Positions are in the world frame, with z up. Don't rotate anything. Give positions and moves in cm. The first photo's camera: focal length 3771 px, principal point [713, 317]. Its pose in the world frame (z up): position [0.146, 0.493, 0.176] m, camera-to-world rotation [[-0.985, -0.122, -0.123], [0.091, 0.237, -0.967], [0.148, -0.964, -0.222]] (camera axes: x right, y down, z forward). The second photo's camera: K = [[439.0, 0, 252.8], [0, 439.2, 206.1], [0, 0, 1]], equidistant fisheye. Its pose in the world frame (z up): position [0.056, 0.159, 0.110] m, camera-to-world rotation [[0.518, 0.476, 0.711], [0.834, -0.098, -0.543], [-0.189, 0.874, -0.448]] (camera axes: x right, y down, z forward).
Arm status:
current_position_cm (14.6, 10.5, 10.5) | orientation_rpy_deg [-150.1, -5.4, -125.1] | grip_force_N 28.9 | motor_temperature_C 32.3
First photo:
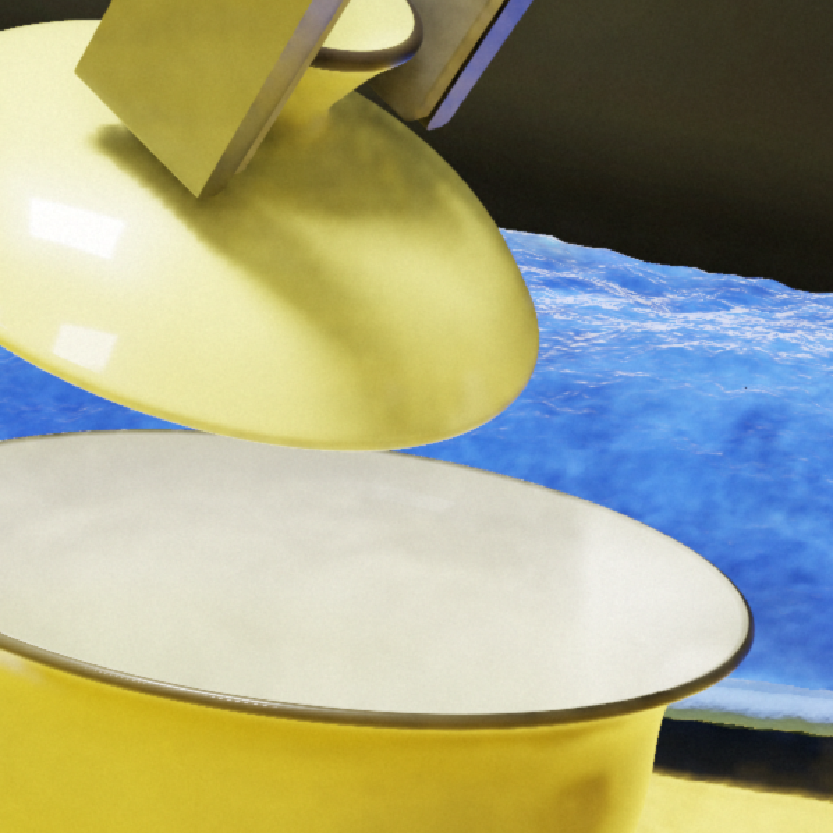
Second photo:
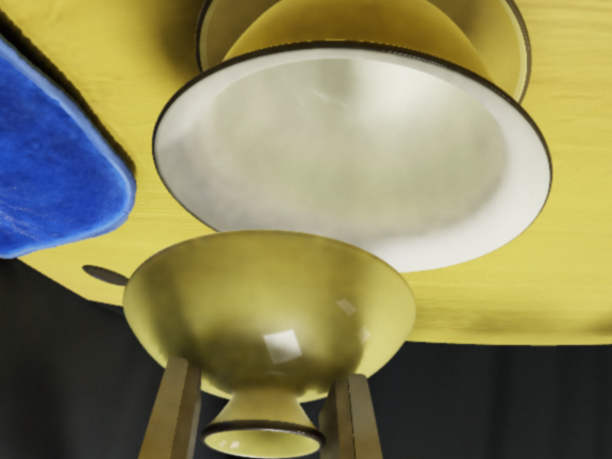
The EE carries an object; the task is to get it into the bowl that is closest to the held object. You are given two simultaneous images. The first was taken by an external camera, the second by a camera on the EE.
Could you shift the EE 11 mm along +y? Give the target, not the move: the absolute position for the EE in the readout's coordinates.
(14.6, 11.6, 10.5)
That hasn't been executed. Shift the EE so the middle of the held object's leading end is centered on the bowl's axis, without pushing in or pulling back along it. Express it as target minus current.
(-1.6, 2.5, 0.0)
